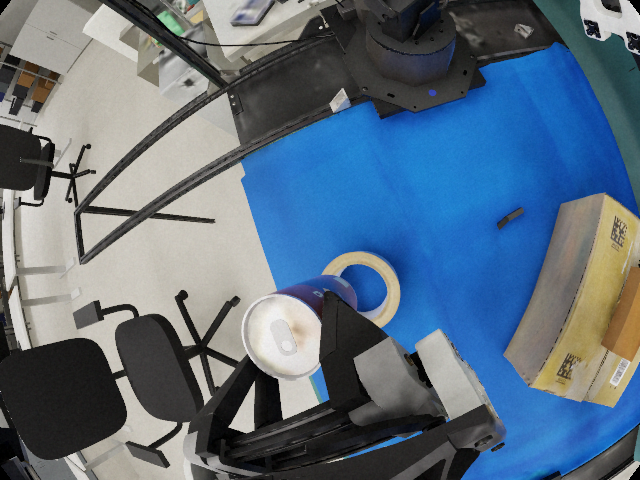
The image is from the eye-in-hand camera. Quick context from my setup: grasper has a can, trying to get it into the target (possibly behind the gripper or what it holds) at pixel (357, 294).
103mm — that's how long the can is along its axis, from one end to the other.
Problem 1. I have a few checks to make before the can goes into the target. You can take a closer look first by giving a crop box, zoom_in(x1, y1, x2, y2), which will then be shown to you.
zoom_in(270, 220, 440, 390)
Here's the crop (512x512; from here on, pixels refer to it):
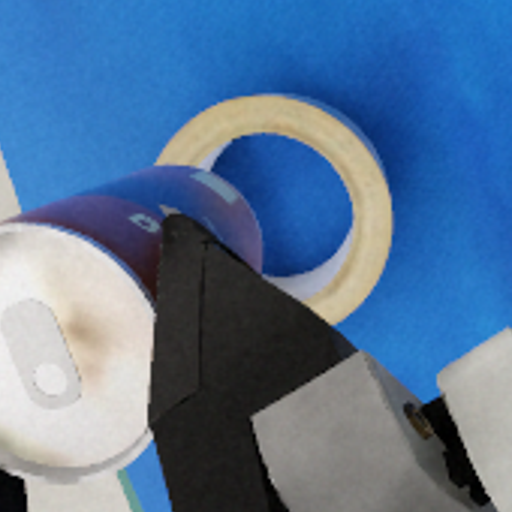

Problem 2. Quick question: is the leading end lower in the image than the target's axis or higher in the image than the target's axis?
Higher

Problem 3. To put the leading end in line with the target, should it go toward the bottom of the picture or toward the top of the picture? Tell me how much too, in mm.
12.8 mm down

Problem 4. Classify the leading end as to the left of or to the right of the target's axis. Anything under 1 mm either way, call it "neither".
Left

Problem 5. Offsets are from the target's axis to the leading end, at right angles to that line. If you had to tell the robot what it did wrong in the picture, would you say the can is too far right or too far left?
I'd say it's too far left.

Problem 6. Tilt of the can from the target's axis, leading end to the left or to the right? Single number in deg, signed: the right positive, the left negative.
1

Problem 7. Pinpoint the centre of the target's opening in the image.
(263, 223)

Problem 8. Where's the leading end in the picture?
(179, 247)

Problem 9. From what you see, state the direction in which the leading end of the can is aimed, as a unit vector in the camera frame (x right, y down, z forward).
[0.29, 0.02, 0.96]

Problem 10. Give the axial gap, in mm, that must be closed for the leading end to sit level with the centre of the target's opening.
Hard to tell from nearly end-on: about 91 to 127 mm. A side view would settle it.

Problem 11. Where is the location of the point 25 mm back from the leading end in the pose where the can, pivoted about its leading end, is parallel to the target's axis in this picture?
(157, 268)

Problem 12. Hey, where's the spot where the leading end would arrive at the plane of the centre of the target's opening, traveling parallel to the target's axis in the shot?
(239, 192)
